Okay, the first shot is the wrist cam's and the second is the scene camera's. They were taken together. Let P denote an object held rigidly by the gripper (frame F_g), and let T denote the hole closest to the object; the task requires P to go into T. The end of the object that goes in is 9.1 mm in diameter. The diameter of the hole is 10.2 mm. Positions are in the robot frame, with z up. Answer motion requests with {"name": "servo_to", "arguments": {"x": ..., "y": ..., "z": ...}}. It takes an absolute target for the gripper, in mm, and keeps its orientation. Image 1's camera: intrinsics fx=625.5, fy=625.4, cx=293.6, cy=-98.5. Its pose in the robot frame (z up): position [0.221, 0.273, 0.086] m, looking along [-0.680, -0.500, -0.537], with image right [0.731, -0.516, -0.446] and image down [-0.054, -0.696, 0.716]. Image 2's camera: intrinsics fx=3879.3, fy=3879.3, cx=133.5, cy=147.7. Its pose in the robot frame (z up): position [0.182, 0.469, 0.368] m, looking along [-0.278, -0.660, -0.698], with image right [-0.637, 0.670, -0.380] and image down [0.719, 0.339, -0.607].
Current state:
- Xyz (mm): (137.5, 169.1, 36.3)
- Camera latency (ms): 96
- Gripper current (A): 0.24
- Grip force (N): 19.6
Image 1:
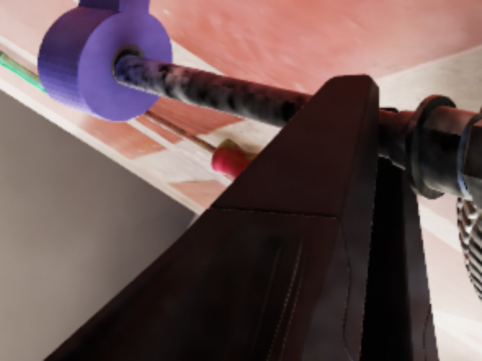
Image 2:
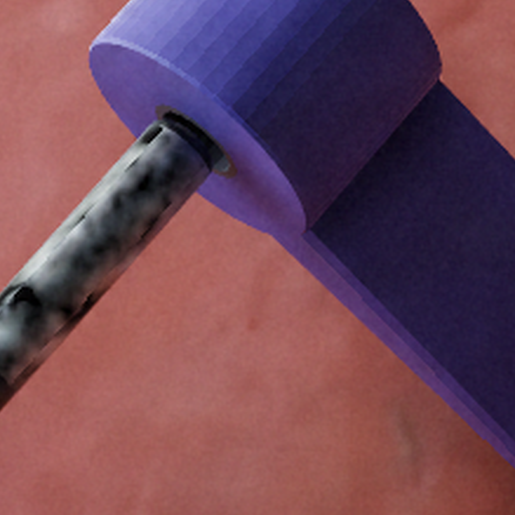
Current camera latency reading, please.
96 ms

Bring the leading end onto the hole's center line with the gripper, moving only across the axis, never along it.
{"name": "servo_to", "arguments": {"x": 137.5, "y": 168.3, "z": 34.3}}

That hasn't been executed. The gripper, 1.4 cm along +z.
{"name": "servo_to", "arguments": {"x": 137.5, "y": 169.1, "z": 50.3}}
